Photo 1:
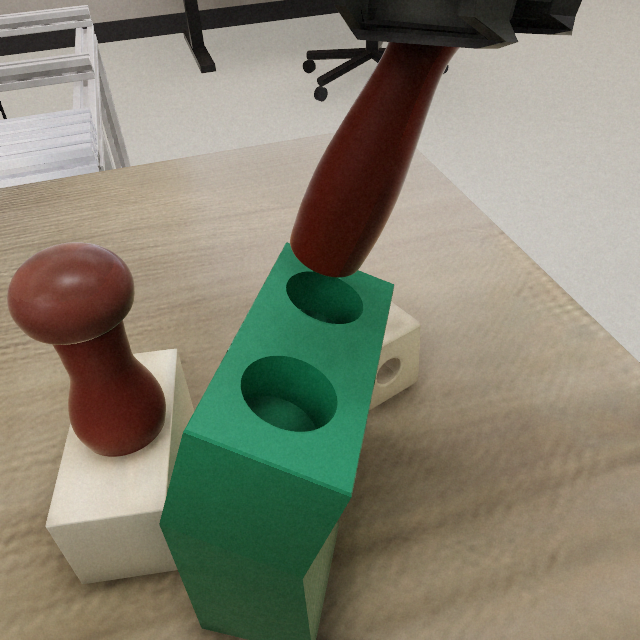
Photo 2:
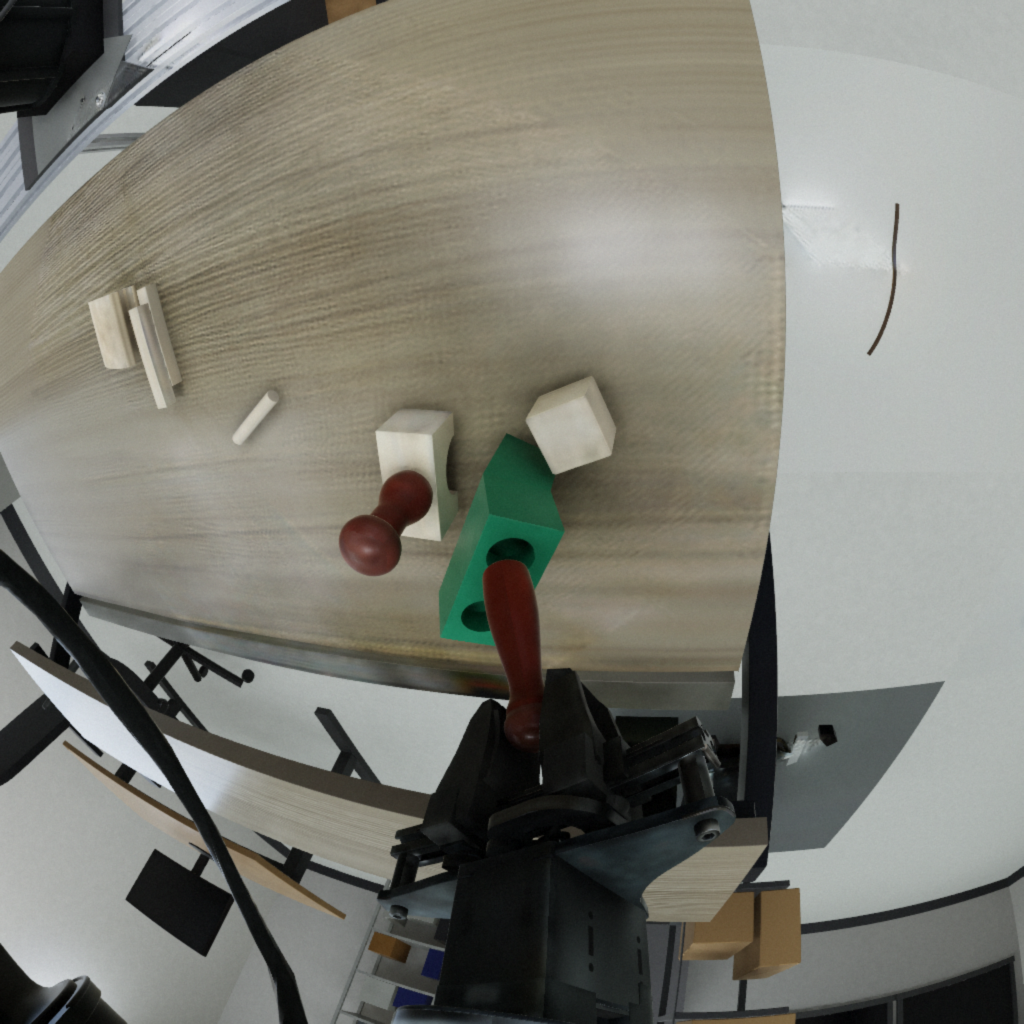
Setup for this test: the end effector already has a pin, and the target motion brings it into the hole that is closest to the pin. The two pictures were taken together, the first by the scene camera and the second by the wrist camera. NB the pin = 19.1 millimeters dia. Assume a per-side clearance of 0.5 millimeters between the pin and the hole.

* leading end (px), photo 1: [325, 252]
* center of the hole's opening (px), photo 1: [325, 296]
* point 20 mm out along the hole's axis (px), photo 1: [352, 229]
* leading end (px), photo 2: [505, 574]
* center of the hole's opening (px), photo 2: [510, 557]
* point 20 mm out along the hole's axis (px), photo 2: [517, 591]
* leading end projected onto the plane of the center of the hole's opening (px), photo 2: [502, 555]
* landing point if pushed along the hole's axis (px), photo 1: [310, 290]

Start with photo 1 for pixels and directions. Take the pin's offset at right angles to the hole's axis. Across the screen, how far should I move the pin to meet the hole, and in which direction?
4 mm to the right

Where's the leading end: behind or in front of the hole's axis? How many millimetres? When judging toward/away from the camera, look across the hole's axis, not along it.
0 mm

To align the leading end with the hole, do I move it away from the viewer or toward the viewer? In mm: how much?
0 mm

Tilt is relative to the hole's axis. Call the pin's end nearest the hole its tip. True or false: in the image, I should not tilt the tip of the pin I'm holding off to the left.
True

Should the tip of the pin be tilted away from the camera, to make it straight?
No

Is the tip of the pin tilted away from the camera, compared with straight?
Yes

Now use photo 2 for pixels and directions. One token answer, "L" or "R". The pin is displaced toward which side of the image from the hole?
L

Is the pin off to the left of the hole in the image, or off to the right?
It's off to the left.
